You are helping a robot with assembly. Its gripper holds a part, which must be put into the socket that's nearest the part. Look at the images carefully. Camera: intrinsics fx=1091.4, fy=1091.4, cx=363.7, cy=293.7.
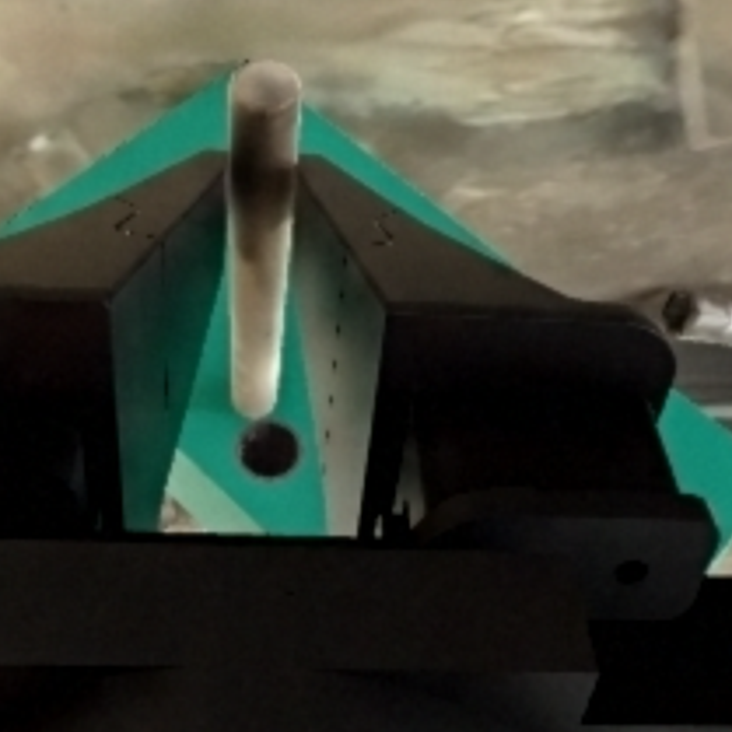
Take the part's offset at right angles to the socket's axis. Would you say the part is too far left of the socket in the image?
Yes

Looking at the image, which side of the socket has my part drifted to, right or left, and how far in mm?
Left, 4.1 mm

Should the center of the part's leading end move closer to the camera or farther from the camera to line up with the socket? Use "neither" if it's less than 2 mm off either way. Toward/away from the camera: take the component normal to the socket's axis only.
closer

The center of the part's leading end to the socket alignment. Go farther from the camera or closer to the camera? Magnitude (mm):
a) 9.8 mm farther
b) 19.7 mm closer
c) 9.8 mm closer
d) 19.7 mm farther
c

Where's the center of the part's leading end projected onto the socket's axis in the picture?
(270, 439)

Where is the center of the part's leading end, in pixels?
(254, 399)

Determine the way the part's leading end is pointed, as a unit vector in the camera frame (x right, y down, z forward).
[-0.10, 0.46, 0.88]

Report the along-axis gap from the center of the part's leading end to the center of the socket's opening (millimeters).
5.6

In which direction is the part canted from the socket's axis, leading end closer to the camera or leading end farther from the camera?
farther

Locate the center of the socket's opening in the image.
(269, 449)

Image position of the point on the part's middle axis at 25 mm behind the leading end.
(255, 355)

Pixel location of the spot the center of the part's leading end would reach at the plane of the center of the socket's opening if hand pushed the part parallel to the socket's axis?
(253, 410)

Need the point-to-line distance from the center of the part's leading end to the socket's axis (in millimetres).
10.6
